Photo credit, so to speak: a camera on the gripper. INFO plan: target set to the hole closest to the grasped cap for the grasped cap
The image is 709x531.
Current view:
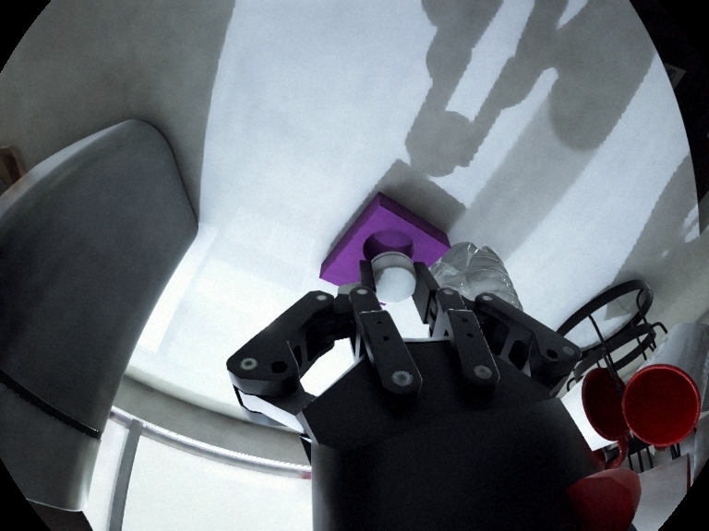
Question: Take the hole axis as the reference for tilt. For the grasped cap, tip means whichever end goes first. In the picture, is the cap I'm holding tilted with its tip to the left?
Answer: Yes
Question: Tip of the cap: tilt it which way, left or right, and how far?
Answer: 3° to the right
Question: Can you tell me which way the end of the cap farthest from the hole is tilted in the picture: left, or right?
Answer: Right
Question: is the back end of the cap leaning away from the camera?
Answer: no
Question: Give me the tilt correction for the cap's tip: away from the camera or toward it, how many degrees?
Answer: Toward the camera, 11°
